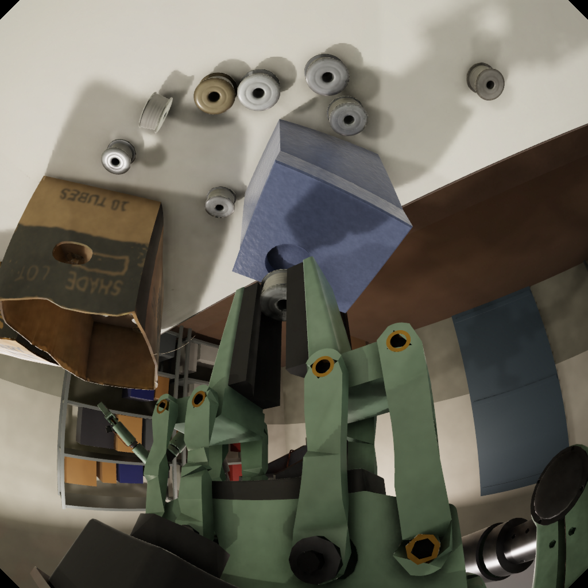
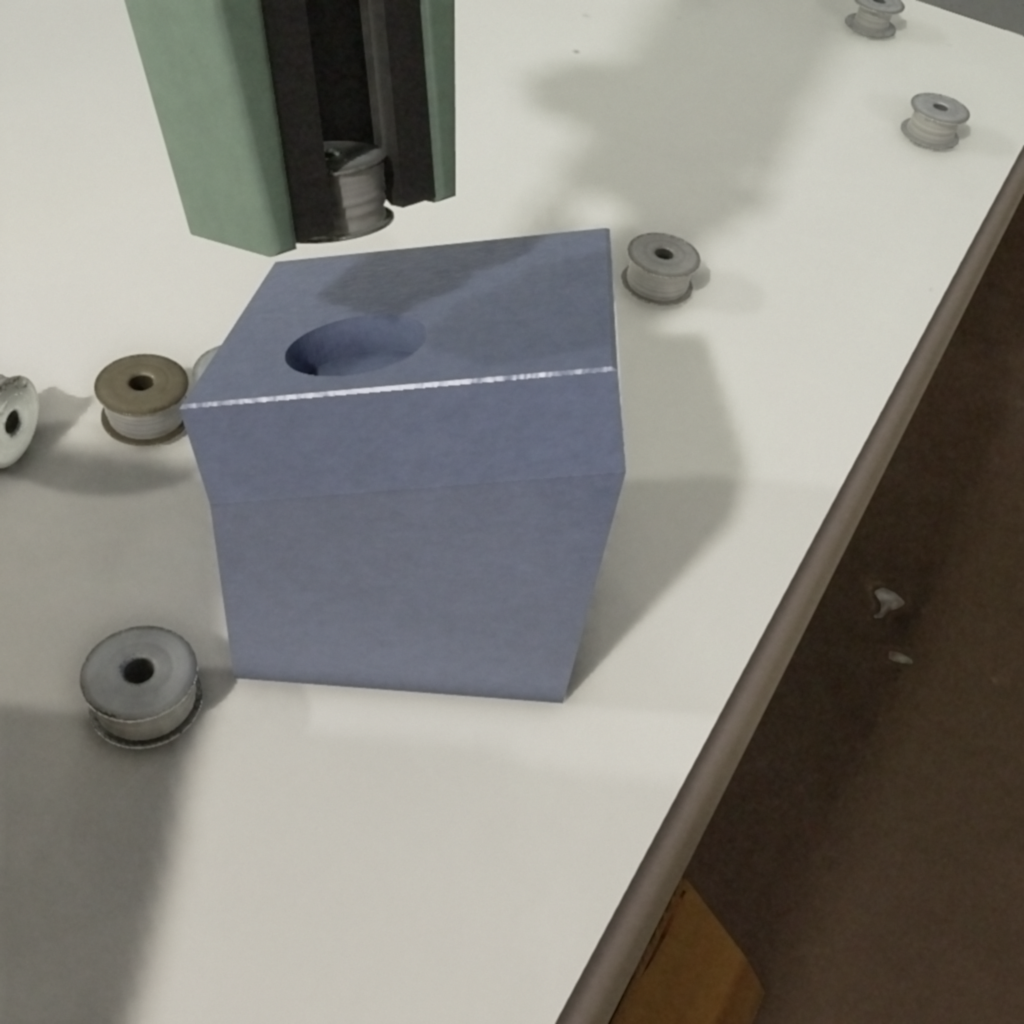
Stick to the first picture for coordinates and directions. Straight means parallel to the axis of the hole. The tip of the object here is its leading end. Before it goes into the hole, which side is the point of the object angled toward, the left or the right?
It's angled toward the left.

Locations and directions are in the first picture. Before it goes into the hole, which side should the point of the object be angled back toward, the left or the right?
It should be angled back toward the right.

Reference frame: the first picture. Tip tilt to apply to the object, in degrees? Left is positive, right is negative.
-4.3°

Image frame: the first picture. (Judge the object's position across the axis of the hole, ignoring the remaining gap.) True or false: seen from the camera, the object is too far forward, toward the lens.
True
